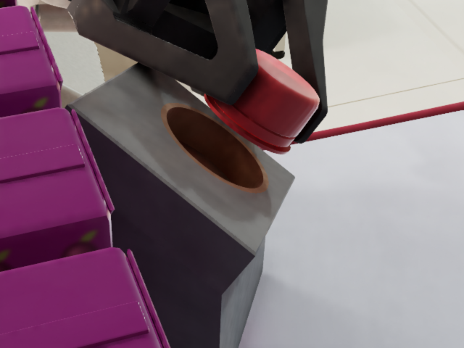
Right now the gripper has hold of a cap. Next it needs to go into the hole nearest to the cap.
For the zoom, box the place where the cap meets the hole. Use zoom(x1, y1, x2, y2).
zoom(120, 40, 330, 250)
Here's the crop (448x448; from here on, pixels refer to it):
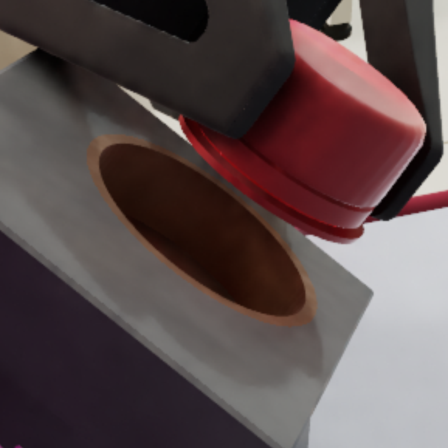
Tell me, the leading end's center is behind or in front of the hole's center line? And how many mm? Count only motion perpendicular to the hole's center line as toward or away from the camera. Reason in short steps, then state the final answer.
Leading end at (267, 178), hole at (204, 227)
Gap along the axis ≈ 12.6 mm
Pushed straight in, it lands at (218, 239)
Its miss has a component of 0.1 px toward the viewer
Scale that way ≈ 2.3 px/mm
Offset = 0.1 / 2.3 = 0.0 mm
Answer: 0.0 mm
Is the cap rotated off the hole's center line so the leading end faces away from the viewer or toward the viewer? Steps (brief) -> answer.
Leading end at (267, 178)
20 mm back along its center line: (345, 72)
If it were straight, that would be at (349, 77)
The difference has a component of 1.9 px away from the viewer
At about 1.73 px/mm, that's 1.9 / 1.73 = 1.1 mm
Its back end leans asin(1.1 / 20) = 3° that way, so its leading end points toward the viewer
Answer: Toward
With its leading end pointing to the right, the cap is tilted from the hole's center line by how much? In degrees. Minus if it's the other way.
3
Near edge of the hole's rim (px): (174, 264)
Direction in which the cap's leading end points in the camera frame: [-0.56, 0.77, 0.31]
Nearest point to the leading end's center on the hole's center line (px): (253, 166)
